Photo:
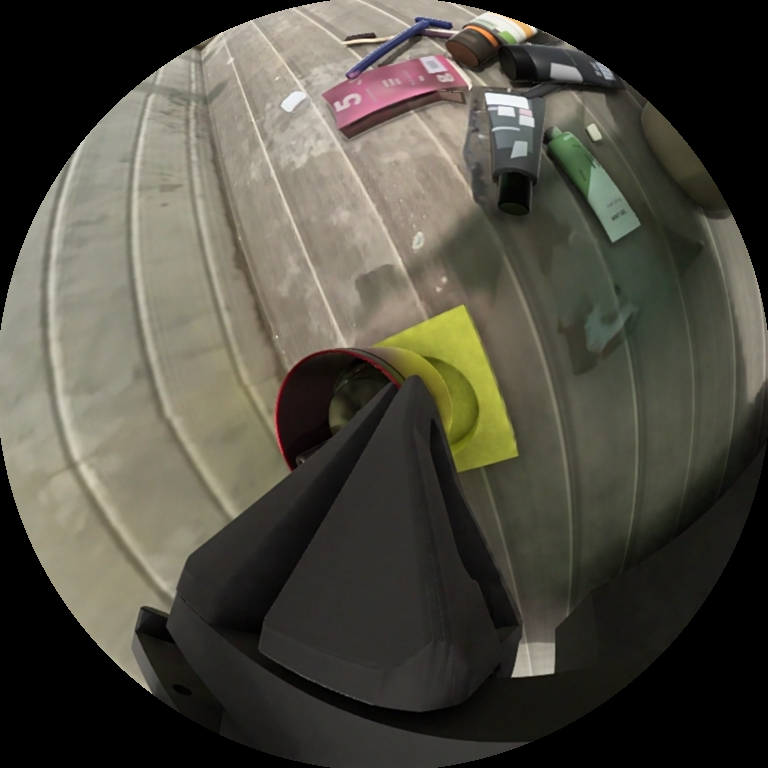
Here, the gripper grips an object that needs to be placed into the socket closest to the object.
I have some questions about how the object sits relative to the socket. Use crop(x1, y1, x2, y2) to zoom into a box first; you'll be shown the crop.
crop(290, 300, 510, 520)
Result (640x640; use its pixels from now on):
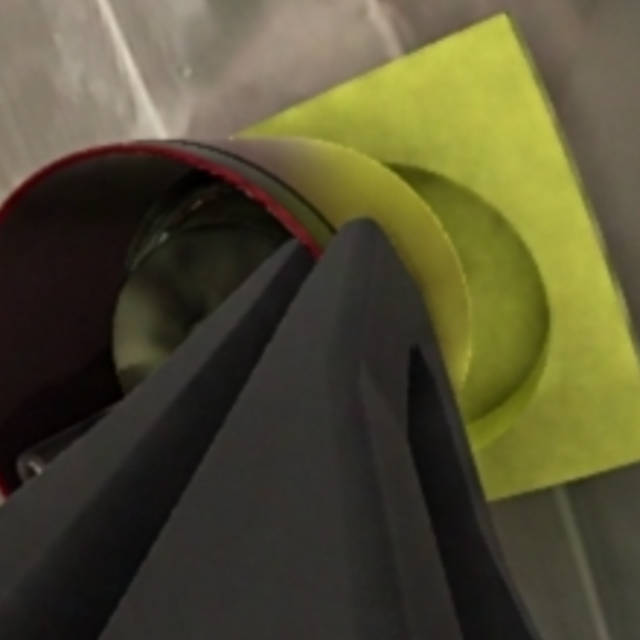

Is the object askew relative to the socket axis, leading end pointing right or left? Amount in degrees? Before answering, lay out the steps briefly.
Leading end at (292, 320)
10 mm back along its center line: (269, 333)
If it were straight, that would be at (273, 341)
The difference has a component of 4.3 px left
At about 5.58 px/mm, that's 4.3 / 5.58 = 0.8 mm
Its tail end leans asin(0.8 / 10) = 5° that way, so its leading end points right
So: right, 5 degrees

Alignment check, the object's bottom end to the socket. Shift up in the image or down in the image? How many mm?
down, 7.9 mm

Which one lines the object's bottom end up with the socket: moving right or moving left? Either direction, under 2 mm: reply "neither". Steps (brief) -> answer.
Leading end at (292, 320), socket at (383, 327)
Gap along the axis ≈ 20.6 mm
Pushed straight in, it lands at (325, 283)
Its miss has a component of 60.0 px left
Scale that way ≈ 4.76 px/mm
Offset = 60.0 / 4.76 = 12.6 mm
So: right

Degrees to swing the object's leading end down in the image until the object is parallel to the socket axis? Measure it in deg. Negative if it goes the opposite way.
-8

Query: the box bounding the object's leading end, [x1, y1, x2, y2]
[141, 138, 471, 487]

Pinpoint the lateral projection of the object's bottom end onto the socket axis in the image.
(358, 369)
